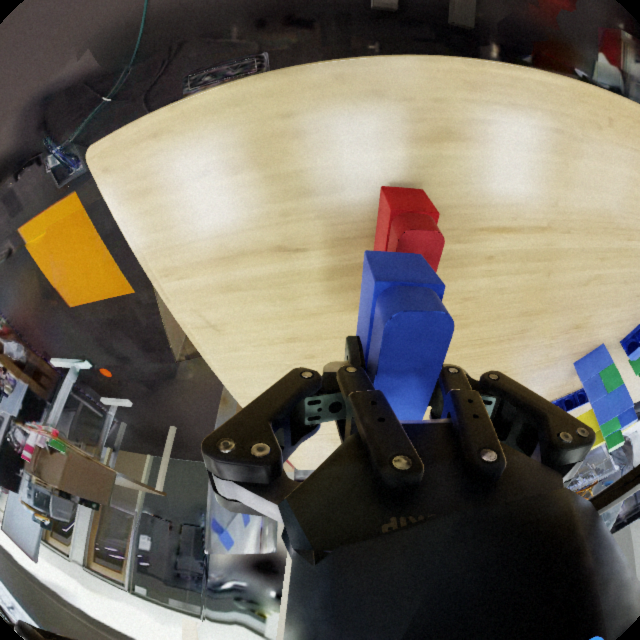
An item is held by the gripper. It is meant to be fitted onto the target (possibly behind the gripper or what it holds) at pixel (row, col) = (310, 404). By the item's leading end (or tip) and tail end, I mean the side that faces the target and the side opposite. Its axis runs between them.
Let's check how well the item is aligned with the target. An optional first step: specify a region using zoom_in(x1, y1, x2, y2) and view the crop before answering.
zoom_in(190, 90, 530, 430)
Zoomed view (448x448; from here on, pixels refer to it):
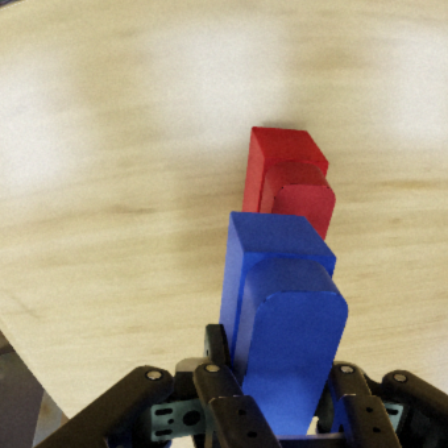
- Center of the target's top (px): (283, 290)
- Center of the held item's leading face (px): (249, 341)
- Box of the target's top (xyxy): [240, 182, 341, 360]
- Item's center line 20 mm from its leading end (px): (255, 369)
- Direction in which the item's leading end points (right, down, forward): [0.02, -0.53, 0.85]
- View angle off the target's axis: 47°
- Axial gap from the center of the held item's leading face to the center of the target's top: 25.9 mm
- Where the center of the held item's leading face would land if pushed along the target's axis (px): (243, 301)

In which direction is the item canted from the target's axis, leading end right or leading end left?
Left

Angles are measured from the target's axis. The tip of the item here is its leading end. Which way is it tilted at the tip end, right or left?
left

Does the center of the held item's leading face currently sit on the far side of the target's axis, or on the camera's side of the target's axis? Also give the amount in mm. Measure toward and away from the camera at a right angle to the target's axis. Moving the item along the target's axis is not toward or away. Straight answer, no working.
1.9 mm to the far side

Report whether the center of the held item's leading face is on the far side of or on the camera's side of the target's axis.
Far side

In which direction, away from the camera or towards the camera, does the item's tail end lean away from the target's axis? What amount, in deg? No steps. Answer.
14° towards

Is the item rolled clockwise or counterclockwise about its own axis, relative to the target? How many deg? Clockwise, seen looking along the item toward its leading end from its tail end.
1° clockwise

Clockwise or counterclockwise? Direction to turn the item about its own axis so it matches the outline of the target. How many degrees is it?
1° counterclockwise
